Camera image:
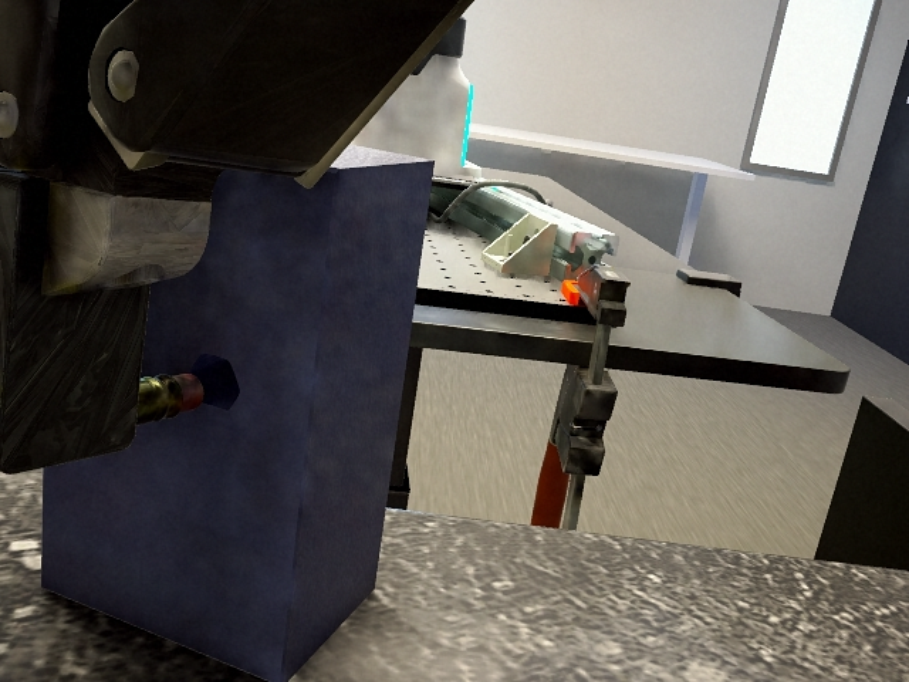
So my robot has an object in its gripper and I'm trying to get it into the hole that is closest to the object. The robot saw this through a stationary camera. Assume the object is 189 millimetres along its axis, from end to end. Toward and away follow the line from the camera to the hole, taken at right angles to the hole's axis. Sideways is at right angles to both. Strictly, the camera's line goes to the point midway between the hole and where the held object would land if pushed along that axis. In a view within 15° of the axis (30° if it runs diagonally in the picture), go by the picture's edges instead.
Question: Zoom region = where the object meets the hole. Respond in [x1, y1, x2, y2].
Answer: [130, 300, 280, 450]
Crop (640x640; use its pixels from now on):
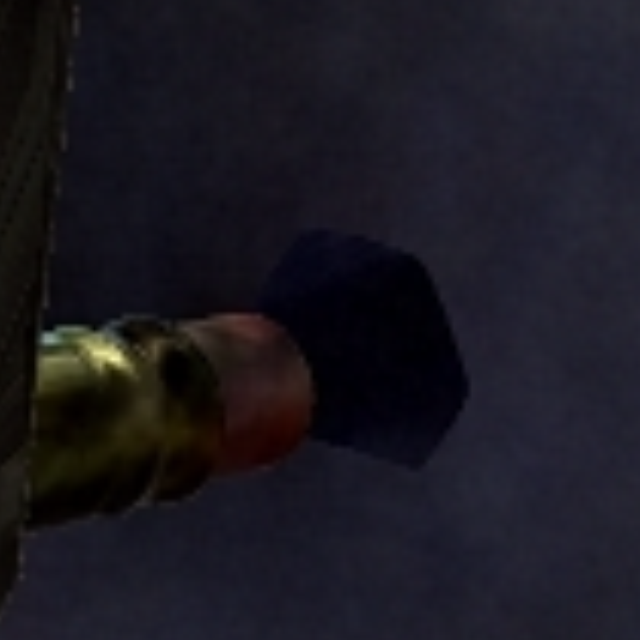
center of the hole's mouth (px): [355, 358]
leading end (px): [265, 388]
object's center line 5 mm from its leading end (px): [166, 409]
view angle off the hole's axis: 40°
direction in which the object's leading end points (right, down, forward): [0.50, -0.11, 0.86]
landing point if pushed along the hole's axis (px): [323, 364]

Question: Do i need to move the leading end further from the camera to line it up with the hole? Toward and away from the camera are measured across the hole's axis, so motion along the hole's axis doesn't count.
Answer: no

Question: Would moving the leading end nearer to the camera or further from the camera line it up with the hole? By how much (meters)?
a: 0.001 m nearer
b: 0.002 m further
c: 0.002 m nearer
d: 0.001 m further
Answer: c

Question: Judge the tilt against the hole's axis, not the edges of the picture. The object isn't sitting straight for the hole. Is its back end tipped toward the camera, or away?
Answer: Away

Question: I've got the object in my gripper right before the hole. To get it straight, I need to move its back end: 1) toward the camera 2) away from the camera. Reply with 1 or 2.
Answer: 1

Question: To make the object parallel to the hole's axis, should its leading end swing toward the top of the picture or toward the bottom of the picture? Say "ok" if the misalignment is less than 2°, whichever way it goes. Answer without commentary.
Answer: up
